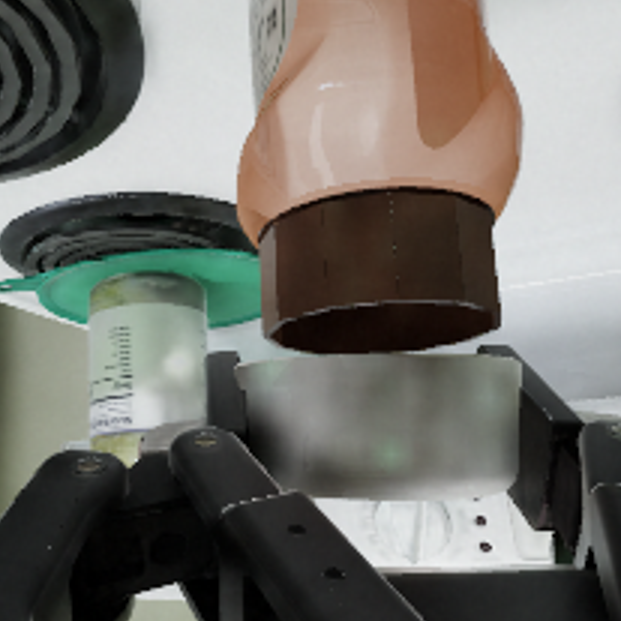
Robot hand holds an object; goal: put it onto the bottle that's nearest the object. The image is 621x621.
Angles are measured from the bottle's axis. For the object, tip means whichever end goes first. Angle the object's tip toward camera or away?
away

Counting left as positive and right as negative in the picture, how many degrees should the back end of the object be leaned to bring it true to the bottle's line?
-2°

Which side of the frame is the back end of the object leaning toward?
Left

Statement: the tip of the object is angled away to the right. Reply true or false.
true

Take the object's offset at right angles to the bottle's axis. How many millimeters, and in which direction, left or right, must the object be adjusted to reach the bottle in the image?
2.1 mm, right

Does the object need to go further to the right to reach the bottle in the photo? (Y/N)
Y

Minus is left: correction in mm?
2.1 mm
